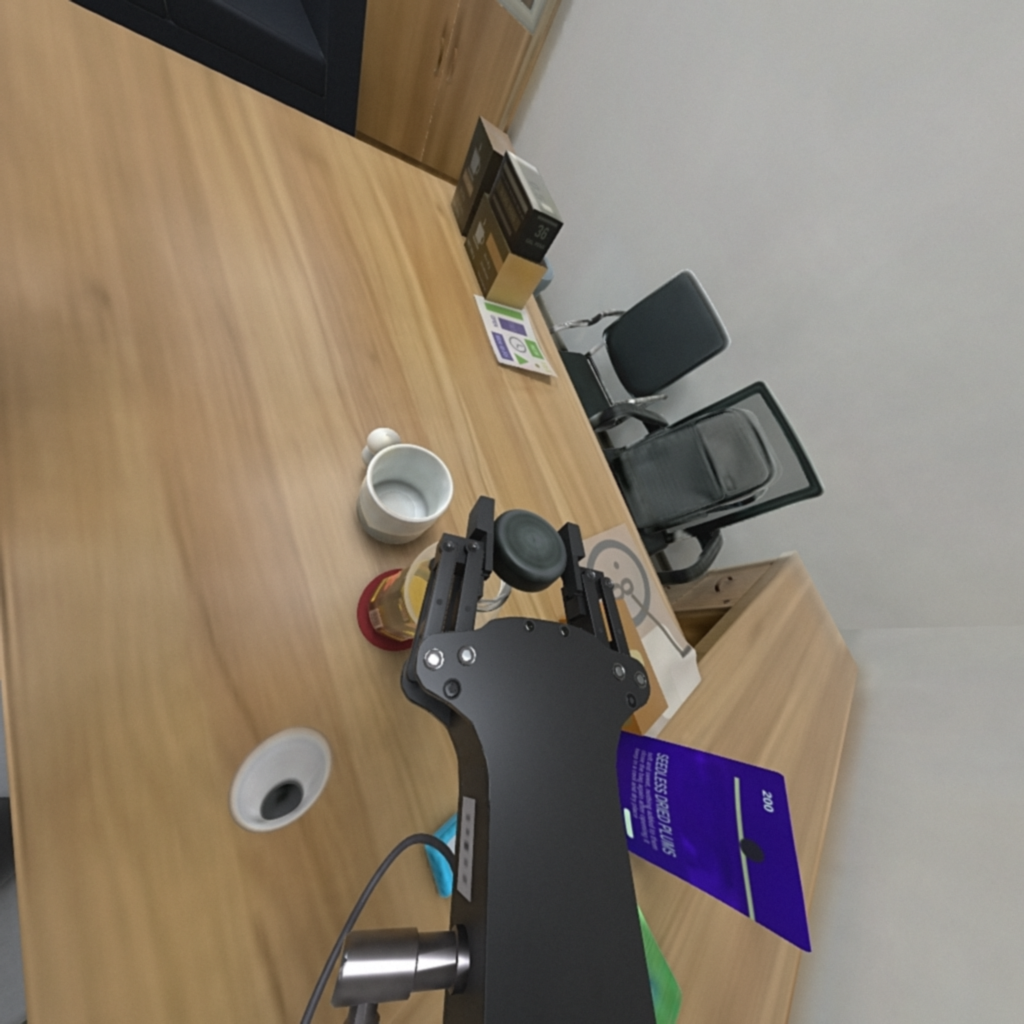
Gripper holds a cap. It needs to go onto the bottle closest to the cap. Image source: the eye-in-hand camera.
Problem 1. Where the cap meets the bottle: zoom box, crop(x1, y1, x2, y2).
crop(440, 470, 600, 630)
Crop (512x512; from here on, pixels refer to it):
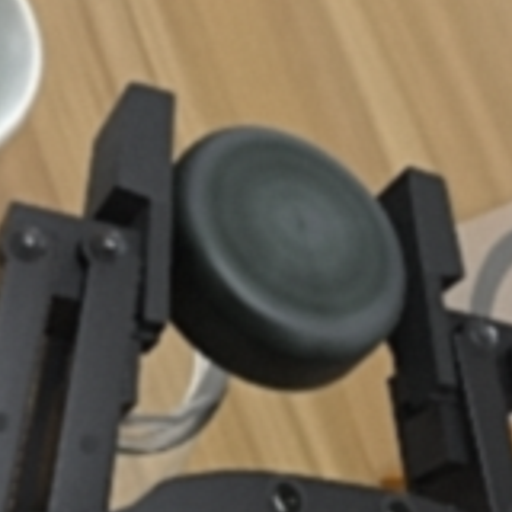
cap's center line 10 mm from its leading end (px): (291, 235)

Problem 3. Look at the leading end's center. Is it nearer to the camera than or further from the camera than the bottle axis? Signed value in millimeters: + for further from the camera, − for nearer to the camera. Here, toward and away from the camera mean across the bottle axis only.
-0.9
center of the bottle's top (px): (160, 327)
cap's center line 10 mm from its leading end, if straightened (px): (294, 254)

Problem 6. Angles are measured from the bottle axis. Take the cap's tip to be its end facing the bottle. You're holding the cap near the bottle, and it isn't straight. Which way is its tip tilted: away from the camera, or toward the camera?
toward

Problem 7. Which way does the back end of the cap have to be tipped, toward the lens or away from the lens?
Toward the lens
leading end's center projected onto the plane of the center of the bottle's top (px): (150, 314)
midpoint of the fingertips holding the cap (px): (274, 169)
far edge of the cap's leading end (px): (344, 240)

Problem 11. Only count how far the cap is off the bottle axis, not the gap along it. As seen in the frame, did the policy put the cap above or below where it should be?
Above
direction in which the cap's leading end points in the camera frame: [-0.48, 0.60, 0.64]
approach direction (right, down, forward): [-0.52, 0.33, 0.79]
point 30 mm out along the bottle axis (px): (245, 294)
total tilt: 18.3 deg
